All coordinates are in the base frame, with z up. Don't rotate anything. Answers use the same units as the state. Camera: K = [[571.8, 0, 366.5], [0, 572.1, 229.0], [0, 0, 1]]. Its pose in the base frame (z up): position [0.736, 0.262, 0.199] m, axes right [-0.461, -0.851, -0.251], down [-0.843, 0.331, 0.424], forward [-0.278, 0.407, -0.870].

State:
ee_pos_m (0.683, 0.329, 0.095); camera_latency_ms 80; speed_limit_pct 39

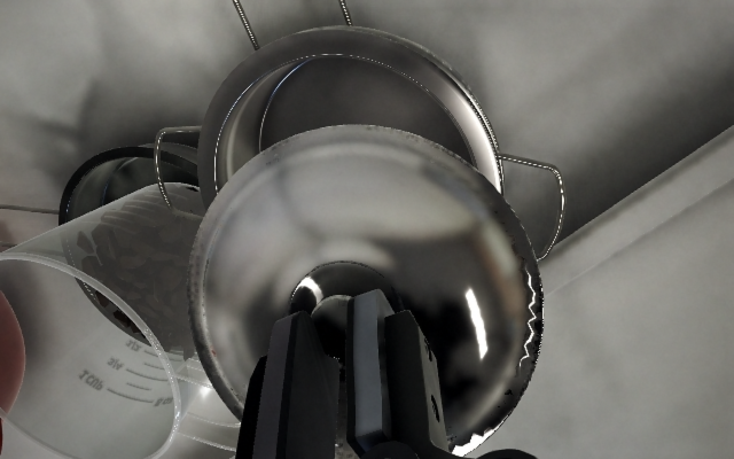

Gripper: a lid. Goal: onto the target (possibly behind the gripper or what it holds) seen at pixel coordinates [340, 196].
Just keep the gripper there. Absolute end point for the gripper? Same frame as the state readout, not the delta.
(0.683, 0.329, 0.095)
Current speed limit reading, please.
39%
